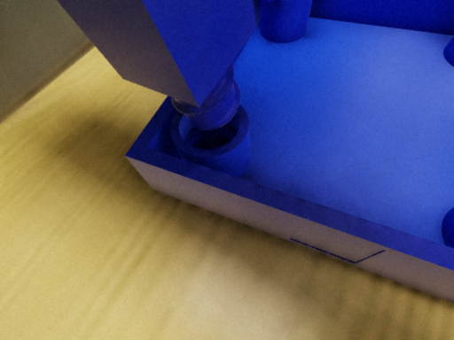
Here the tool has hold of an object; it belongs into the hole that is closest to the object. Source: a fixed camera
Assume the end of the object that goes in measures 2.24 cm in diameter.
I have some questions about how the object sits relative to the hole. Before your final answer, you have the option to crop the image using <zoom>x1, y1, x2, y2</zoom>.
<zoom>90, 0, 330, 240</zoom>
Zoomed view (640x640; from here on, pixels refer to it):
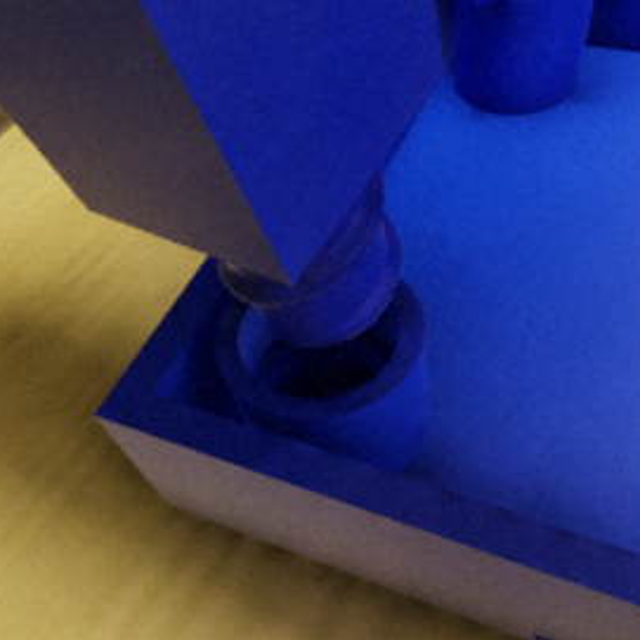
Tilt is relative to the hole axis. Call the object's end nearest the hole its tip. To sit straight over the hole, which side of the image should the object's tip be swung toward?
Left
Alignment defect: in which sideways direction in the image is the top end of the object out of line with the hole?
Left
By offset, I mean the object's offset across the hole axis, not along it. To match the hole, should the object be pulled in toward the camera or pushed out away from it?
Pulled in
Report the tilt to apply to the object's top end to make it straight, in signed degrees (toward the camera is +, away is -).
-3°
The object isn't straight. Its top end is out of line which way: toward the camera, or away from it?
toward
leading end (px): (327, 290)
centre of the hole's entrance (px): (318, 330)
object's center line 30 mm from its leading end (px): (241, 104)
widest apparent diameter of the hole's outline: 165 px
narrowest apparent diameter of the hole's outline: 125 px
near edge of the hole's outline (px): (332, 396)
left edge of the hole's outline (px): (237, 347)
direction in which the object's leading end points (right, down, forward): [0.24, 0.40, 0.88]
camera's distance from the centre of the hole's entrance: 9.8 cm
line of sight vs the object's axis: 42°
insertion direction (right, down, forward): [0.09, 0.49, 0.87]
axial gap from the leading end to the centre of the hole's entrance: 6.1 mm
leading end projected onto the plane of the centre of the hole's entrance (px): (333, 319)
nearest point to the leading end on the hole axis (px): (312, 302)
